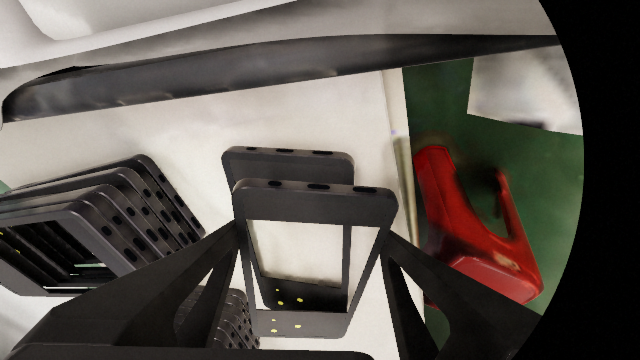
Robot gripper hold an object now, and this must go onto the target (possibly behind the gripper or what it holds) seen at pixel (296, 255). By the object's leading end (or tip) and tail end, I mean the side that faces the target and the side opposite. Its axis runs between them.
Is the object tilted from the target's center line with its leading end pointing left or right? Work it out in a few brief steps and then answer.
Leading end at (305, 278)
10 mm back along its center line: (305, 293)
If it were straight, that would be at (302, 292)
The difference has a component of 3.3 px right
At about 1.62 px/mm, that's 3.3 / 1.62 = 2.0 mm
Its tail end leans asin(2.0 / 10) = 12° that way, so its leading end points left
So: Left

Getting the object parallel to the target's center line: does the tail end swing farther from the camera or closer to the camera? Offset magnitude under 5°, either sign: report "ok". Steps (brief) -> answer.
If it were straight, the object would be seen about 58° from end-on
It's seen about 60° from end-on
Its tail end leans 60 - 58 = 2° farther from the camera, so its leading end points closer to the camera
So: ok

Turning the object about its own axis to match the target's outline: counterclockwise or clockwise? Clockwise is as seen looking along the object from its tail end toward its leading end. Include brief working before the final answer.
Across its leading end, its midline runs from (247, 276) to (362, 281)
Matched to the target, that would run from (248, 280) to (363, 276)
So it's rolled about 8° clockwise
So: Counterclockwise

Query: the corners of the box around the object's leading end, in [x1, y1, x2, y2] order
[232, 175, 400, 330]

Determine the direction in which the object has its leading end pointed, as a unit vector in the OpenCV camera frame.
[-0.01, -0.62, 0.78]

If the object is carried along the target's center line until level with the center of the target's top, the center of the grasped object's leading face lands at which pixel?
(311, 259)

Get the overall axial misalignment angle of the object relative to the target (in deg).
12°
